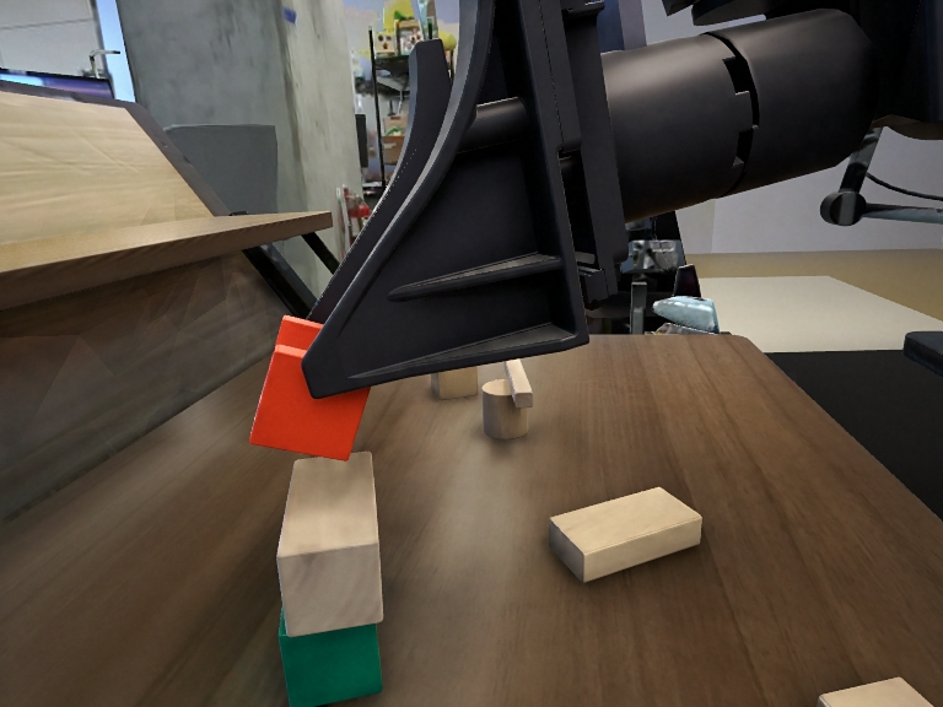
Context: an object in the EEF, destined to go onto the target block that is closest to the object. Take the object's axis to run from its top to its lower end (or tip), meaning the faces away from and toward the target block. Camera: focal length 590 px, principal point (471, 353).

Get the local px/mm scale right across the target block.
3.1

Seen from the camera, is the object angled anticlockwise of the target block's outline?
Yes

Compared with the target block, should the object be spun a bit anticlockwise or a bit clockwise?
clockwise

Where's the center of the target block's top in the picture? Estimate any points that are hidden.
(330, 494)

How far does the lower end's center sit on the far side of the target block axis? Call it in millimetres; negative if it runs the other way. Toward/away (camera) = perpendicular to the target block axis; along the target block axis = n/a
14.1

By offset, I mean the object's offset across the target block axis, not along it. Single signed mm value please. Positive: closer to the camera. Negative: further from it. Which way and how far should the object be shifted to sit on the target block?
14.1

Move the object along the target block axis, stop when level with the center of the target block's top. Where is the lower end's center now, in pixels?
(309, 478)

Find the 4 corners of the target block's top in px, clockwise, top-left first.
(293, 459), (371, 449), (379, 541), (273, 557)

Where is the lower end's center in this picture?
(301, 419)

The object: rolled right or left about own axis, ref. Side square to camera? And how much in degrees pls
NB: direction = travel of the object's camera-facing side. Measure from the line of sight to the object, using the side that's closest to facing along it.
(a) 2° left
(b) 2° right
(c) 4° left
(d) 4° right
d

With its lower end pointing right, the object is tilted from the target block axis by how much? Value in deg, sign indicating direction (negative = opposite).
-21

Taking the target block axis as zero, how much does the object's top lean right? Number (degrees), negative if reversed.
21

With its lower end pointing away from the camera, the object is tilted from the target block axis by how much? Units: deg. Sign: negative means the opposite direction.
-1

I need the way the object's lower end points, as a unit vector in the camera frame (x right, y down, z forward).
[-0.29, 0.94, 0.16]
